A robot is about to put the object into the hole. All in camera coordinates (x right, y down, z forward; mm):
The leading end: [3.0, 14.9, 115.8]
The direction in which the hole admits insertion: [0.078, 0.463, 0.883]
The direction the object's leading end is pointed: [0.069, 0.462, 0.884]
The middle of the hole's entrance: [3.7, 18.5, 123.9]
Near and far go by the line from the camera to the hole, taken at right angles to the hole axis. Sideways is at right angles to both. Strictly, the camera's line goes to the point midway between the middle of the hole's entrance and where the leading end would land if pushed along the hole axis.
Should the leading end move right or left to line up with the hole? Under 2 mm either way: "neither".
neither
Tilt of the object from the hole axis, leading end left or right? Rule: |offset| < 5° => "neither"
neither
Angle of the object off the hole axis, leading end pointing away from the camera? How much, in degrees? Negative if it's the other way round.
0
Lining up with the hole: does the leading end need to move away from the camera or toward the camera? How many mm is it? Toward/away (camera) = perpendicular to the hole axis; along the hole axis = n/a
Away, 0.5 mm
